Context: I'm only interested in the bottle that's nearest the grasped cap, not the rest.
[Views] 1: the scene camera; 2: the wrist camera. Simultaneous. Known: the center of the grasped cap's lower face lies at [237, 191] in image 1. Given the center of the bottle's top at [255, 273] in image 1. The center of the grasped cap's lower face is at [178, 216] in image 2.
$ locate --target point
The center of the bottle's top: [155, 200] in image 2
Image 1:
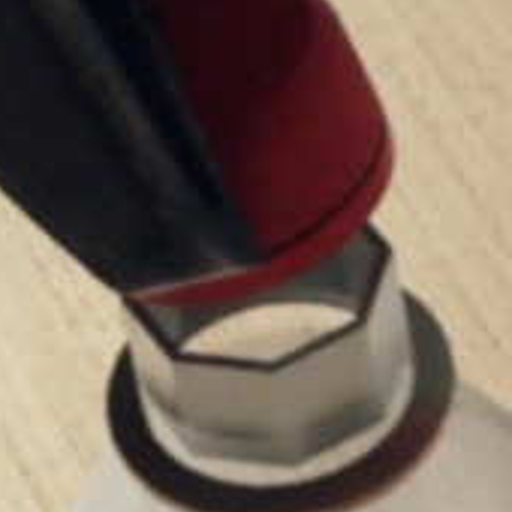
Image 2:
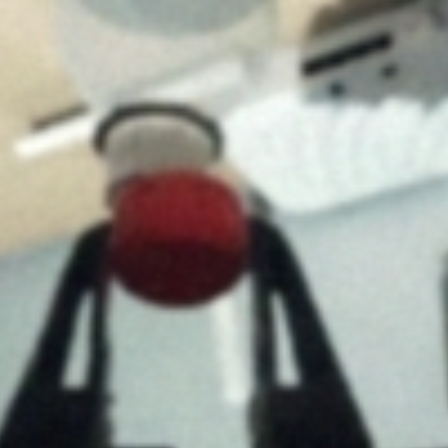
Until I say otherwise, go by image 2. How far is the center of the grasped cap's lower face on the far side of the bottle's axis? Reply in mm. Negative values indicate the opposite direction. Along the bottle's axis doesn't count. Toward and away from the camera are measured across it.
-2.1

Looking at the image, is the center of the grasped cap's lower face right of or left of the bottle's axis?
Right

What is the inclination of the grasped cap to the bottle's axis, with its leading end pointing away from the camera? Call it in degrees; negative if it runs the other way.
+12

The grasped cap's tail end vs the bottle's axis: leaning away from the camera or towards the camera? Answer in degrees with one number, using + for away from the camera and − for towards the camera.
-12

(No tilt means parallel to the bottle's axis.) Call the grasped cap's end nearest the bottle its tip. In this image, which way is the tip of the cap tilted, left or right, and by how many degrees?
Left, 3 degrees

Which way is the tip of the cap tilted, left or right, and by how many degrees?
Left, 3 degrees
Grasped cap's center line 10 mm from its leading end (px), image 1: [202, 112]
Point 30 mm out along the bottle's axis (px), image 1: [208, 44]
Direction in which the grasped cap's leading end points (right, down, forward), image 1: [0.40, 0.73, 0.55]
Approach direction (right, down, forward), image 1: [0.23, 0.71, 0.67]
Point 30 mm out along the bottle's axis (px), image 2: [147, 319]
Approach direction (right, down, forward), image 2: [0.08, -0.78, 0.62]
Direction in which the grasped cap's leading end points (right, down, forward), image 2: [0.03, -0.64, 0.77]
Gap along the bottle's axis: 5.1 mm
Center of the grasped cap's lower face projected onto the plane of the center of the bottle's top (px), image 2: [179, 197]
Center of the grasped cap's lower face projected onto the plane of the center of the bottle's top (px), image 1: [245, 229]
